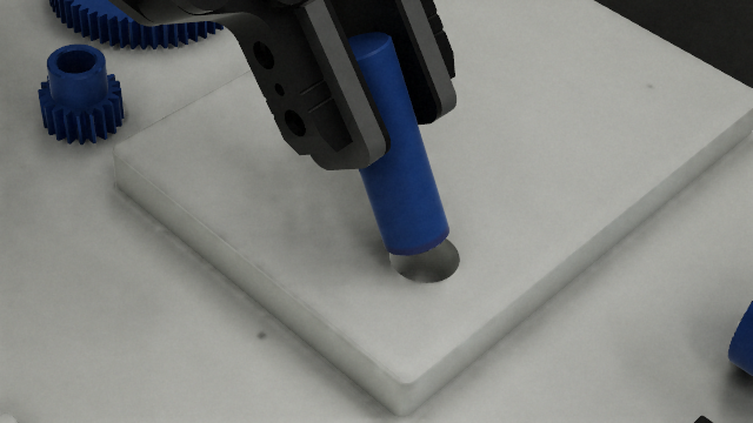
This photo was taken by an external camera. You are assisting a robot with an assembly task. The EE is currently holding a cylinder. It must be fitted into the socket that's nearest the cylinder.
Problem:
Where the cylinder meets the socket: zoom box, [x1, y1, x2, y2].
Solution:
[260, 70, 600, 410]
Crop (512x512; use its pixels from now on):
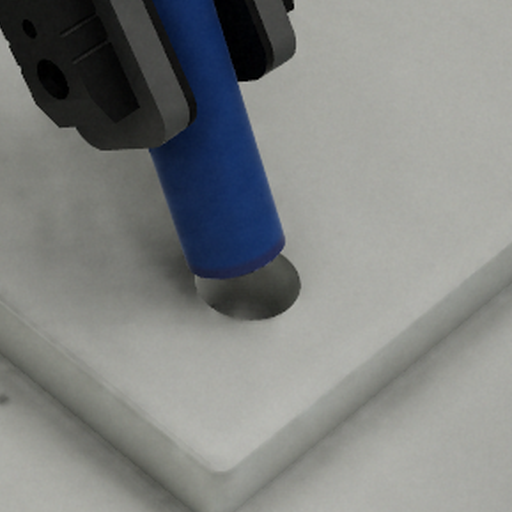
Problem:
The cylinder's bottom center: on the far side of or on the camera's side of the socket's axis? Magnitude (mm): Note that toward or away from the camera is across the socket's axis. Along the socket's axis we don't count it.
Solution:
Camera's side, 2.1 mm
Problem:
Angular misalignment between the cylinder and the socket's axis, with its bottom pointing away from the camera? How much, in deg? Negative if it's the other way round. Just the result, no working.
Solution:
-15.7
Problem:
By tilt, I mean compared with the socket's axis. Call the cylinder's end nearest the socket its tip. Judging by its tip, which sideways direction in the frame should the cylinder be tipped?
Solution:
Left
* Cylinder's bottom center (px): (237, 254)
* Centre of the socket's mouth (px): (247, 280)
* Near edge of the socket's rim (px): (242, 319)
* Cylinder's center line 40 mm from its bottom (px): (164, 24)
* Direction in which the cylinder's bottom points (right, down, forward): [0.28, 0.86, 0.43]
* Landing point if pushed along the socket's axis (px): (233, 288)
